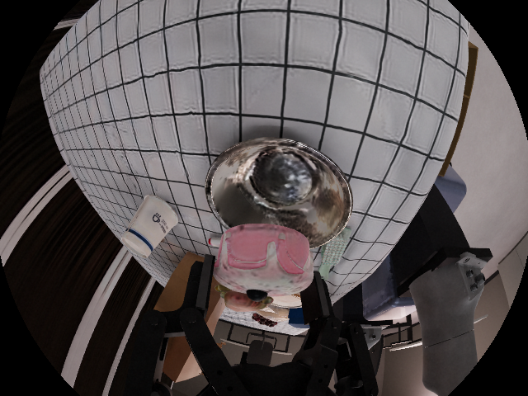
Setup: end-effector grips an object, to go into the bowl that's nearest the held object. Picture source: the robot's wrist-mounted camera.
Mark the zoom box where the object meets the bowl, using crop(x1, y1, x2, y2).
crop(170, 40, 460, 330)
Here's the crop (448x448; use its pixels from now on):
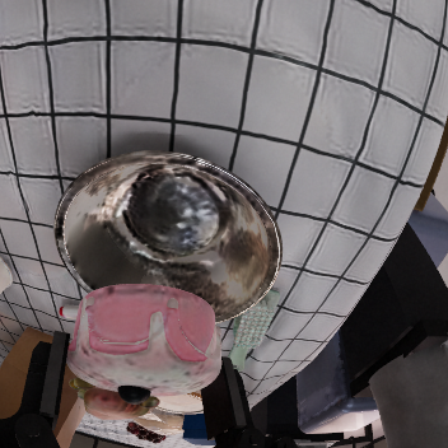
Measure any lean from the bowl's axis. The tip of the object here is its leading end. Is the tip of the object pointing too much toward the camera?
Yes
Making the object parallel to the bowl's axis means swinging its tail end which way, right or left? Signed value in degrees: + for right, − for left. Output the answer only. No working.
-9
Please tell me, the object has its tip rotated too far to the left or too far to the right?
Too far to the left.
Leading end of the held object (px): x=149, y=311
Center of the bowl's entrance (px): x=162, y=263
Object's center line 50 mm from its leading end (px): x=140, y=414
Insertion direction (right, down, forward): [0.21, -0.65, 0.73]
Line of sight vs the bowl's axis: 46°
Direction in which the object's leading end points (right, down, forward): [0.08, -0.82, 0.57]
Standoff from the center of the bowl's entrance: 34 mm
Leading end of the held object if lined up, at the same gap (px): x=150, y=312
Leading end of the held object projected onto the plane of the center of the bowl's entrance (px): x=161, y=263
